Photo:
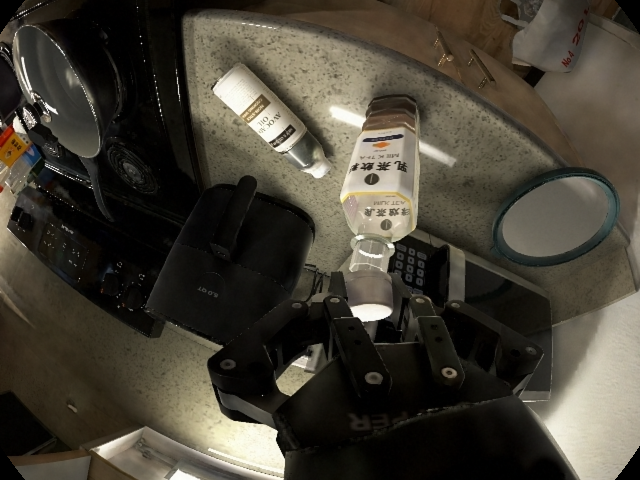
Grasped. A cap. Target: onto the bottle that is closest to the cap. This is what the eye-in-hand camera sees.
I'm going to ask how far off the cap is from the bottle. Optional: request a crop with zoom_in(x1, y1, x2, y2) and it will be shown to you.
zoom_in(310, 230, 430, 350)
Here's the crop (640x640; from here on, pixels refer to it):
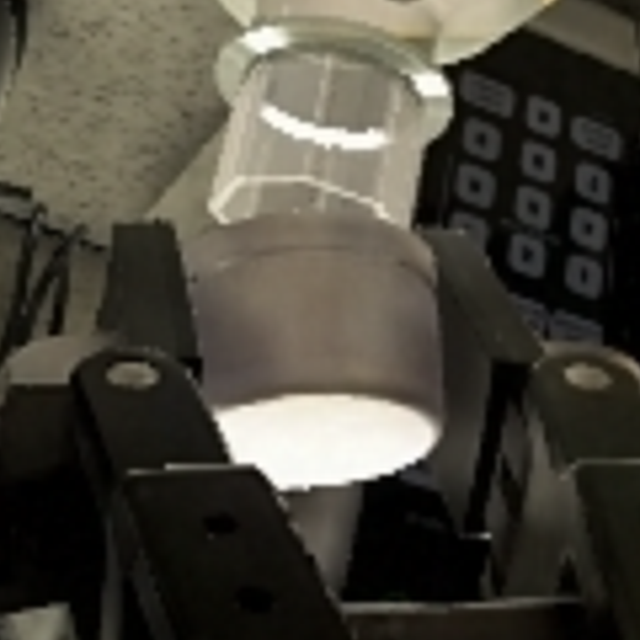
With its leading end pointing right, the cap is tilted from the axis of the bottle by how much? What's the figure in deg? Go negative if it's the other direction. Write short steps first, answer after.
Leading end at (301, 271)
20 mm back along its center line: (308, 430)
If it were straight, that would be at (265, 429)
The difference has a component of 41.8 px right
At about 8.84 px/mm, that's 41.8 / 8.84 = 4.7 mm
Its tail end leans asin(4.7 / 20) = 14° that way, so its leading end points left
Answer: -14
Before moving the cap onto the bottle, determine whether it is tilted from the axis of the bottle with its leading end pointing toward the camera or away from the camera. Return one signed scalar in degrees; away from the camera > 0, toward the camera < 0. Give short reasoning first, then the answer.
If it were straight, the cap would be seen about 66° from end-on
It's seen about 64° from end-on
Its tail end leans 66 - 64 = 2° toward the camera, so its leading end points away from the camera
Answer: 2
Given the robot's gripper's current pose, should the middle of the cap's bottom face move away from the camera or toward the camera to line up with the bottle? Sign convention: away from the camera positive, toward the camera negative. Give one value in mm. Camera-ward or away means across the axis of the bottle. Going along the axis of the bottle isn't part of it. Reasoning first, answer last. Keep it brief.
Leading end at (301, 271), bottle at (306, 225)
Gap along the axis ≈ 12.6 mm
Pushed straight on, it lands at (321, 180)
Its miss has a component of 46.9 px toward the camera
Scale that way ≈ 3.56 px/mm
Offset = 46.9 / 3.56 = 13.2 mm
Answer: 13.2
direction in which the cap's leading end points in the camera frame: [0.04, -0.82, 0.57]
